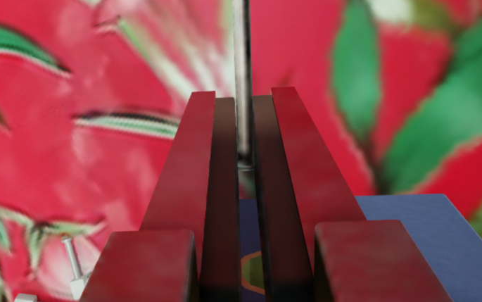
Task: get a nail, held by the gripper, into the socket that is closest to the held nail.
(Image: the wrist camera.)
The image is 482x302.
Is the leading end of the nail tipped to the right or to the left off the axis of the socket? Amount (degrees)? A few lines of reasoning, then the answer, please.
Leading end at (246, 166)
20 mm back along its center line: (242, 40)
If it were straight, that would be at (242, 42)
The difference has a component of 0.7 px to the left
At about 6.71 px/mm, that's 0.7 / 6.71 = 0.1 mm
Its tail end leans asin(0.1 / 20) = 0° that way
=> 0 deg
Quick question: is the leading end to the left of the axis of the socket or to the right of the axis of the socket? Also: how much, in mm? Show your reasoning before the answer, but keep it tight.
Leading end at (246, 166), socket at (271, 270)
Gap along the axis ≈ 18.6 mm
Pushed straight in, it lands at (248, 266)
Its miss has a component of 22.9 px to the left
Scale that way ≈ 5.87 px/mm
Offset = 22.9 / 5.87 = 3.9 mm
=> Left, 3.9 mm
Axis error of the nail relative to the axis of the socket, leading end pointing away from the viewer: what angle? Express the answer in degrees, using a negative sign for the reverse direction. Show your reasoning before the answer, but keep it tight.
Leading end at (246, 166)
20 mm back along its center line: (242, 40)
If it were straight, that would be at (242, 42)
The difference has a component of 2.8 px away from the viewer
At about 1.24 px/mm, that's 2.8 / 1.24 = 2.3 mm
Its tail end leans asin(2.3 / 20) = 7° that way, so its leading end points toward the viewer
=> -7
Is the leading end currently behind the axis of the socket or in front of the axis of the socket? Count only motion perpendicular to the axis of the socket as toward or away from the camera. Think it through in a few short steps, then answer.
Leading end at (246, 166), socket at (271, 270)
Gap along the axis ≈ 18.6 mm
Pushed straight in, it lands at (248, 266)
Its miss has a component of 4.9 px away from the viewer
Scale that way ≈ 3.43 px/mm
Offset = 4.9 / 3.43 = 1.4 mm
=> Behind
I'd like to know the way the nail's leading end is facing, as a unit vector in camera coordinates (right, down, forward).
[0.04, 0.97, 0.24]
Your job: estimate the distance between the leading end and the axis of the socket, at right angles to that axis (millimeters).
4.2 mm
